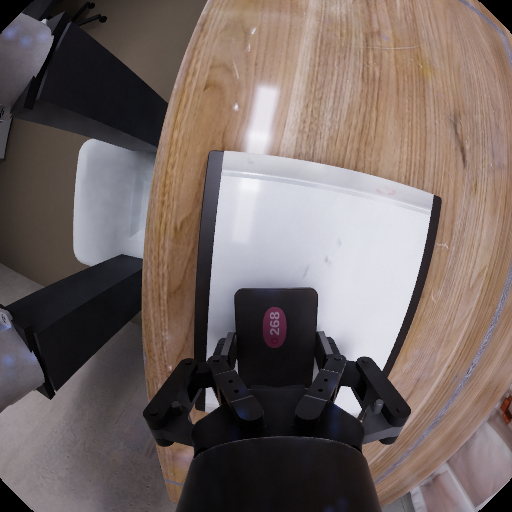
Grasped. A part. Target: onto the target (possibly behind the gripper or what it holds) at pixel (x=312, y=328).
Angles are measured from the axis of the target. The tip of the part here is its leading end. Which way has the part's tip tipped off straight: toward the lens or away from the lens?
Away from the lens, by 7.3°.
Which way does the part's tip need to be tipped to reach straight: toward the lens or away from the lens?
Toward the lens, by 7.3°.
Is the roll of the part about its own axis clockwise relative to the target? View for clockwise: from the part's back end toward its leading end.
no
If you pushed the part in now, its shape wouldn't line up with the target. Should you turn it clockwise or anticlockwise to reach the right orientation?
Turn it clockwise.
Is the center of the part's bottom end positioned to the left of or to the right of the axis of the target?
left
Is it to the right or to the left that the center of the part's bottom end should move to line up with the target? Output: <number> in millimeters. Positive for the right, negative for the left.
34.0
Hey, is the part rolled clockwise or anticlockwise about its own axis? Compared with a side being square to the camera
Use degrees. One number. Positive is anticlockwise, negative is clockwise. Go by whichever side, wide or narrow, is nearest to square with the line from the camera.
-2.8
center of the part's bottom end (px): [276, 342]
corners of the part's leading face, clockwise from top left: [234, 287], [317, 286], [310, 386], [239, 387]
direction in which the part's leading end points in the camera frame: [0.06, -0.10, 0.99]
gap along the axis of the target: 16.1 mm
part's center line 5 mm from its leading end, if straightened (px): [276, 346]
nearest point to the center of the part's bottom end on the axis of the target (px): [316, 337]
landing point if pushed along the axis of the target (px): [275, 333]
